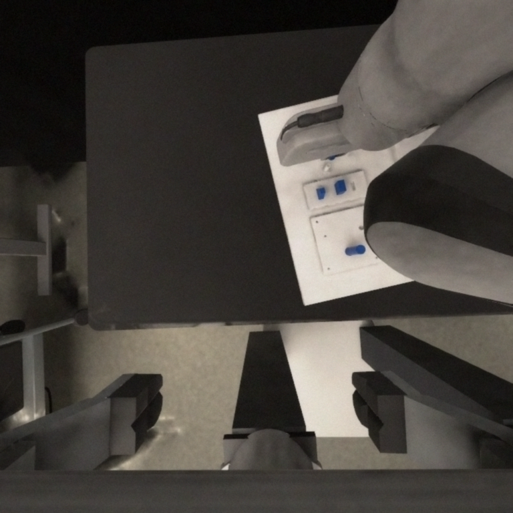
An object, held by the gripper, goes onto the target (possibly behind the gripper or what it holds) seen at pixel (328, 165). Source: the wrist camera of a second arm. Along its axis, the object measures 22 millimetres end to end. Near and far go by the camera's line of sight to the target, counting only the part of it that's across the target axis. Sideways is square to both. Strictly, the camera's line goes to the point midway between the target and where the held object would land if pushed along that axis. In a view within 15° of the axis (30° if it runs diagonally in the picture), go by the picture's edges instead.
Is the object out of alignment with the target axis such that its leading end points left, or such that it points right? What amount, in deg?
Unclear from this view: somewhere between 19.0° left and 32.0° right. I'd look again from closer, or from another side.
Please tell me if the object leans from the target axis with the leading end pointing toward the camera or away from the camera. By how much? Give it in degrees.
Hard to tell from this view: probably between 26.0° toward and 25.0° away. I'd look again from closer, or from another side.
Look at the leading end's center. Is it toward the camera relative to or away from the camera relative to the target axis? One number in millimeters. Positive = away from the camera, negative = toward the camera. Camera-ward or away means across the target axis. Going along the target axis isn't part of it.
1.2
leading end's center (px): [331, 156]
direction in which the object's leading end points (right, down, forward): [0.06, 0.19, 0.98]
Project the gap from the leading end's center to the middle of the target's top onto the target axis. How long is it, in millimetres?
Hard to tell from this far: probably 3 to 45 mm. A closer look would settle it.
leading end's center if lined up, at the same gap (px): [333, 158]
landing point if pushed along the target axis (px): [326, 163]
